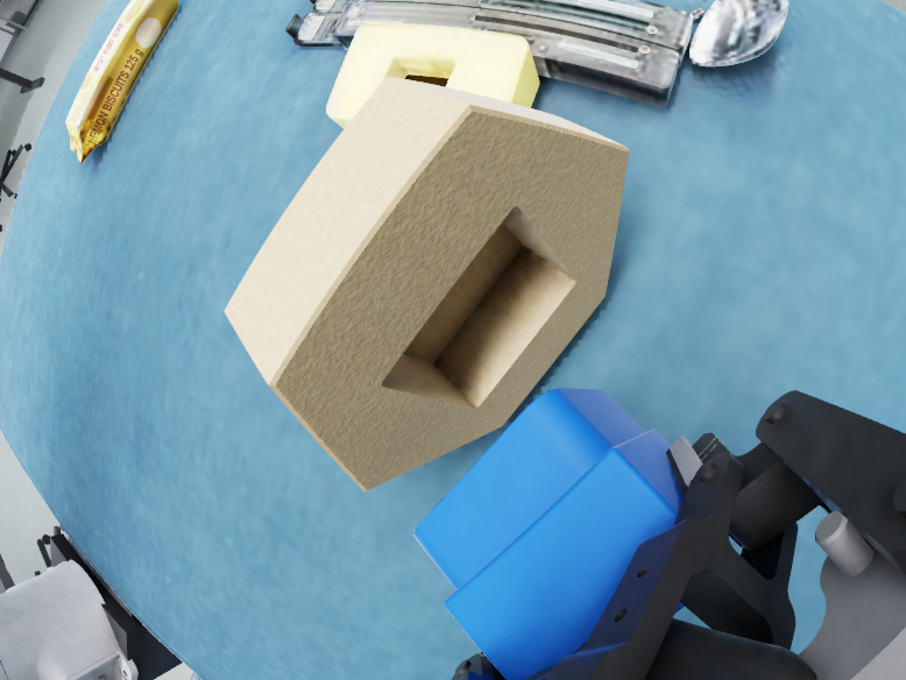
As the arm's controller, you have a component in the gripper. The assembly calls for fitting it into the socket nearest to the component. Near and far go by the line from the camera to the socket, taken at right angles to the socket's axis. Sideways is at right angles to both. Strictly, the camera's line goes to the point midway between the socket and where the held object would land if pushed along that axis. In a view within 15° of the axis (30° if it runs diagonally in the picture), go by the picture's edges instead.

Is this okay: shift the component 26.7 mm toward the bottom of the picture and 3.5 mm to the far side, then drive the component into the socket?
Not yet. That move goes the wrong way. Swing the component's rear end 4.6° toward the top of the picture and 3.5° to the near side, pivoting on its leading end. Roll it 7.1° clockwise, as seen from its rear end. Shift the component 26.7 mm toward the top of the picture and 3.5 mm to the far side. Then slide it straight in.
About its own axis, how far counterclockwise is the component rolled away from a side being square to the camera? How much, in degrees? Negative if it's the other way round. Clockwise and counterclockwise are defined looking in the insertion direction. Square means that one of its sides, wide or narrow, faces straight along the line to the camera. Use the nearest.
23.3
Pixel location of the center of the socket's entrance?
x=493, y=325
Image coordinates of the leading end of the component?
x=516, y=459
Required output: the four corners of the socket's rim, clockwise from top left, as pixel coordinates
x=515, y=204, x=577, y=281, x=477, y=408, x=379, y=386
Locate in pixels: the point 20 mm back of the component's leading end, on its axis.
x=560, y=508
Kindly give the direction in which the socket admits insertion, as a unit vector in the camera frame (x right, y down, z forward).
[-0.66, -0.60, 0.45]
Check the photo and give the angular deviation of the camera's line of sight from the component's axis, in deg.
78.0
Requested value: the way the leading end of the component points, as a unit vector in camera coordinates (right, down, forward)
[-0.62, -0.68, 0.39]
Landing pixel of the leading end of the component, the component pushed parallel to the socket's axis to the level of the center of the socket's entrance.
x=436, y=380
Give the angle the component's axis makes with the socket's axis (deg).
5.8
